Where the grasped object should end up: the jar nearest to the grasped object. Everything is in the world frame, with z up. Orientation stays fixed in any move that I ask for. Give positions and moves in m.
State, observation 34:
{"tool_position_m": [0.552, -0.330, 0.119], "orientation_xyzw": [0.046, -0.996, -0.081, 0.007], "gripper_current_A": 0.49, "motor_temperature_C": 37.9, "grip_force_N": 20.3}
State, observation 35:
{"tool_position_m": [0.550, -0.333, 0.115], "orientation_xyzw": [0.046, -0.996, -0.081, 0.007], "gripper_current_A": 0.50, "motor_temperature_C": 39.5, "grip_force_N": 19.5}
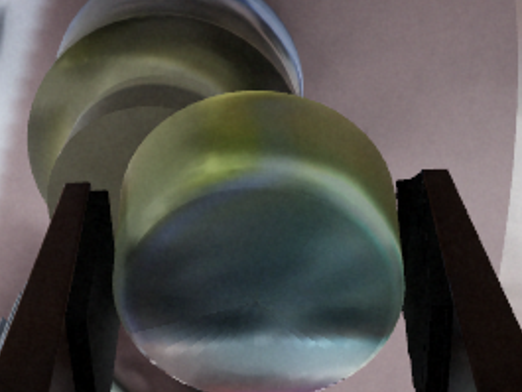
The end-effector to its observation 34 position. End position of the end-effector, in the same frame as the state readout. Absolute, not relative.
[0.552, -0.330, 0.119]
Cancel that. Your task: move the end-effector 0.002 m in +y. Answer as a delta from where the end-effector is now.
[0.000, 0.002, 0.000]
